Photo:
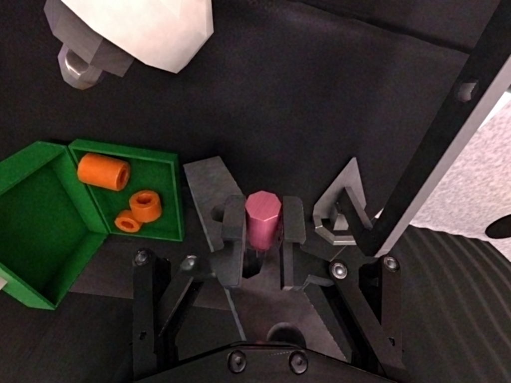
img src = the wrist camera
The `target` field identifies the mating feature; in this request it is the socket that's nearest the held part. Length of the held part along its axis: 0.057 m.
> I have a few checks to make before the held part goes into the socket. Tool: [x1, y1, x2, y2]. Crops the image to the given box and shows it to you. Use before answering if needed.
[190, 170, 330, 310]
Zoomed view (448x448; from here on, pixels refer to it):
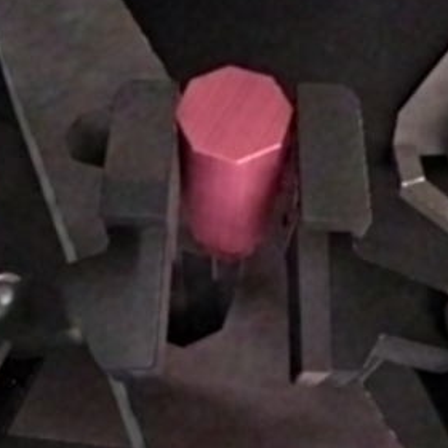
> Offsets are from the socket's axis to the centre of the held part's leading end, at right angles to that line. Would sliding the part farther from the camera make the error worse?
Yes
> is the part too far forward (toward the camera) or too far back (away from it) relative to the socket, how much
too far back, 1.5 mm
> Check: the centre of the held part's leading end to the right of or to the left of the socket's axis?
right
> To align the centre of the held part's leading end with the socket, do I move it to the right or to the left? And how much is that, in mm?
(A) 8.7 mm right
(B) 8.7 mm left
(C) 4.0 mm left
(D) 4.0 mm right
B
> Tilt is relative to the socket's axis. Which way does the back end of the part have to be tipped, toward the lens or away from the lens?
Away from the lens
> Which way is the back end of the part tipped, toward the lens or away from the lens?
Toward the lens
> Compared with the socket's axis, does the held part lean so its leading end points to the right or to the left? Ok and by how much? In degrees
0°
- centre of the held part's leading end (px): [227, 284]
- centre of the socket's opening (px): [182, 295]
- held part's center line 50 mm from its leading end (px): [232, 141]
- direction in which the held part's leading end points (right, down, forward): [0.01, 0.63, 0.78]
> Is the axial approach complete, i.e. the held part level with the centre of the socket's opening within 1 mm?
yes
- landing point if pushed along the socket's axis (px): [227, 286]
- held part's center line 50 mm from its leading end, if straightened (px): [228, 98]
